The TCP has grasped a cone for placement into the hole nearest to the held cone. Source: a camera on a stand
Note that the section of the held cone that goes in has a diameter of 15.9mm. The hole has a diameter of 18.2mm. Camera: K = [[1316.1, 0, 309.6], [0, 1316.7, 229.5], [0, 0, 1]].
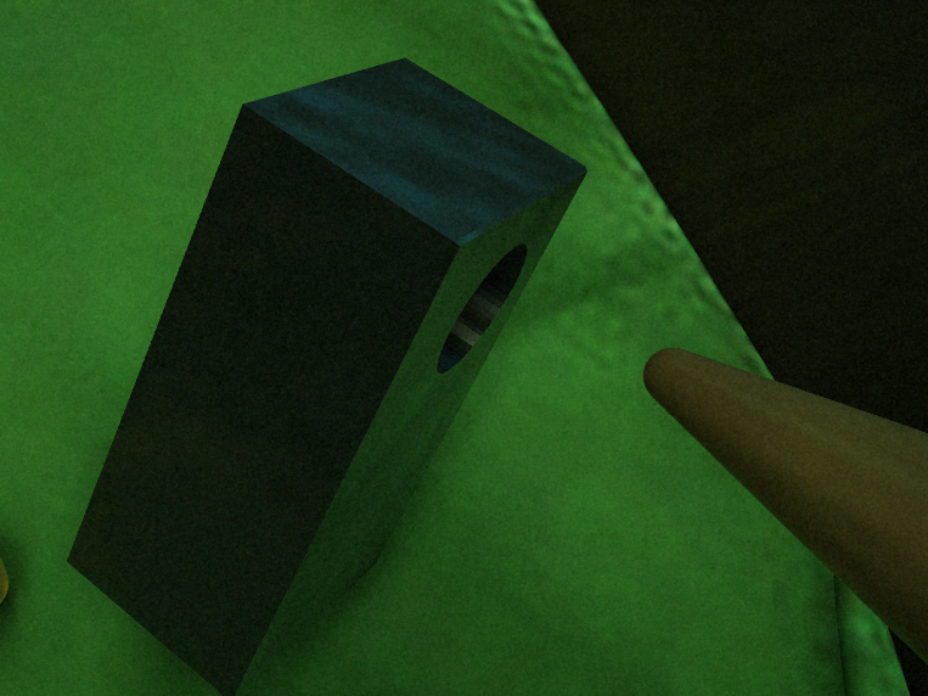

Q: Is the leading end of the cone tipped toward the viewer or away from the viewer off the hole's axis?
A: Away

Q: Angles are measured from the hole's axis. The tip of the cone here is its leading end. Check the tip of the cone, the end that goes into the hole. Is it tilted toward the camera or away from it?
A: Away from it
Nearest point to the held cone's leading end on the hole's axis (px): (621, 401)

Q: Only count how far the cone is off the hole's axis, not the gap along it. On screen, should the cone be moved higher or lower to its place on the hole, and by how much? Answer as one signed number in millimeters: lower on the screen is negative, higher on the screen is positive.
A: -5.5 mm

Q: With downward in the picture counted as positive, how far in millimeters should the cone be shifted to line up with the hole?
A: +5.5 mm
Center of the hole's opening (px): (482, 309)
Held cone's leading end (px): (647, 360)
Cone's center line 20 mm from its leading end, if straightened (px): (808, 465)
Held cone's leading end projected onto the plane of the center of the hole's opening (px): (507, 269)

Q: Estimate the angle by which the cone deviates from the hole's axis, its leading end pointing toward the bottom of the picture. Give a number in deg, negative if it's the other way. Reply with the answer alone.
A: 1.0
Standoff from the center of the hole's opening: 19.0 mm
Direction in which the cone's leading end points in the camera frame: [-0.77, -0.50, 0.39]
